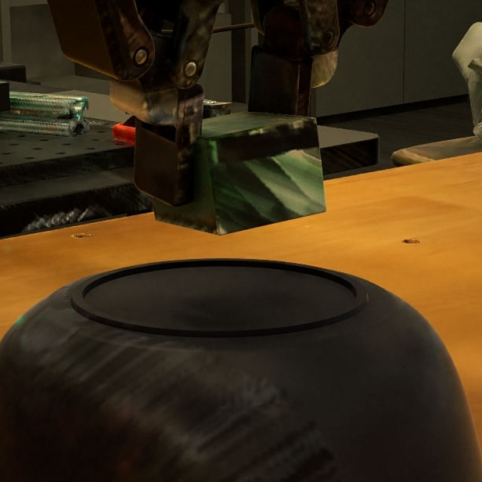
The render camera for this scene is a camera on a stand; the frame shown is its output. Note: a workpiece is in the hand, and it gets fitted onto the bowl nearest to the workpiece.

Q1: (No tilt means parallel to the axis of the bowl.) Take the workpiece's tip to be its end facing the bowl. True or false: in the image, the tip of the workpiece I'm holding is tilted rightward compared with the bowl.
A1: True

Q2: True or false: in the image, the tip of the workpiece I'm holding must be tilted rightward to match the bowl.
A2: False

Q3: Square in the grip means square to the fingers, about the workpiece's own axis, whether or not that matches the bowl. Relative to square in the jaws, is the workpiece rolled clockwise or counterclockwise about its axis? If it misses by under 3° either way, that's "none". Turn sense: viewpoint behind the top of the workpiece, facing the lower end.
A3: clockwise

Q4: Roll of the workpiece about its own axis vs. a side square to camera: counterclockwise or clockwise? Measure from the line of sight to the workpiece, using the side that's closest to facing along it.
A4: counterclockwise

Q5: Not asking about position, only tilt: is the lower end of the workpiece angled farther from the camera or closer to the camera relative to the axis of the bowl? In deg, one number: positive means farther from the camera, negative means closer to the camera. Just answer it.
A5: -2

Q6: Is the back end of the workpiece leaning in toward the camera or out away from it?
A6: away
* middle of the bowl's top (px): (217, 298)
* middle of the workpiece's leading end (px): (239, 217)
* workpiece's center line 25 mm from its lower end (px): (230, 135)
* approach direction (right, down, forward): [0.01, 0.97, 0.25]
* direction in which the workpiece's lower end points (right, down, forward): [0.12, 0.97, 0.22]
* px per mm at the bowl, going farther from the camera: 0.8

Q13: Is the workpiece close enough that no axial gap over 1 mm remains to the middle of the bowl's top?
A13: no
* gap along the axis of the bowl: 0.0254 m
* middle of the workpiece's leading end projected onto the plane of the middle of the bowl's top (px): (240, 298)
